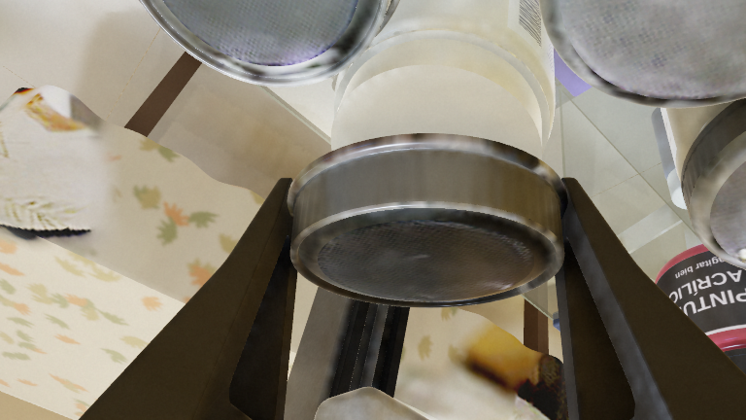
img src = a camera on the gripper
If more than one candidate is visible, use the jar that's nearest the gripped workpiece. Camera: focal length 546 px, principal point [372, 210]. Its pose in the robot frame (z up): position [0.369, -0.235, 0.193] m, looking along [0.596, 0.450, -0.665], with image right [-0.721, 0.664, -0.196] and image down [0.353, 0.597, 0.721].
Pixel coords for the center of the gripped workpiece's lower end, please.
[424, 212]
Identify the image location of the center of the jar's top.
[432, 156]
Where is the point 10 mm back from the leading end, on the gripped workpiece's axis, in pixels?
[424, 247]
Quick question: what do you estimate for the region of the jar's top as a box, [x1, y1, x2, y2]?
[331, 64, 541, 226]
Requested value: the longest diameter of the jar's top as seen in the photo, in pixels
213
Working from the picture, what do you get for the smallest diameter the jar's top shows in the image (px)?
160
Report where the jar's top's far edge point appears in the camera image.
[419, 225]
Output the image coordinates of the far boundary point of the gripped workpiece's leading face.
[409, 263]
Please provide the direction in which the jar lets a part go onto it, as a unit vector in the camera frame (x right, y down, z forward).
[0.20, -0.72, 0.66]
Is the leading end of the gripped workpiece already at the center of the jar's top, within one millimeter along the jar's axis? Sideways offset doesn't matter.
No
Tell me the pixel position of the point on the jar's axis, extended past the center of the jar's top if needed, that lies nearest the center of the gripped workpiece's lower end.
[421, 214]
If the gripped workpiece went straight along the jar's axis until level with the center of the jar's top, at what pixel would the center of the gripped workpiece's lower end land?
[434, 154]
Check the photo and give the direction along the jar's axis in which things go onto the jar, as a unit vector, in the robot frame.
[0.00, 0.00, -1.00]
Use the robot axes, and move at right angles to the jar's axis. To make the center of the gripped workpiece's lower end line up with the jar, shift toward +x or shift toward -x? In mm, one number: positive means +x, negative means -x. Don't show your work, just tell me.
1
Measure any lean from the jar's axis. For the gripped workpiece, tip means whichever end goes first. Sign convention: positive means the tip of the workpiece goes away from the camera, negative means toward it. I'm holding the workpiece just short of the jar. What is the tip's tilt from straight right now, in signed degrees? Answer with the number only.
-15.0
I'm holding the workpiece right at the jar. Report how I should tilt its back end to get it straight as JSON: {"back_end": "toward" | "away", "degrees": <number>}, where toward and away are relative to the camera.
{"back_end": "toward", "degrees": 15.0}
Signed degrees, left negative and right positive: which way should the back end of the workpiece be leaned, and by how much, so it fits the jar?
-9.4°
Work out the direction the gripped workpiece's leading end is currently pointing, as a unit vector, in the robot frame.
[-0.07, -0.29, -0.95]
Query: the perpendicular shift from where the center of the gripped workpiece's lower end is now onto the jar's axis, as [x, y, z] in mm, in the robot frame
[1.1, 0.3, 0.0]
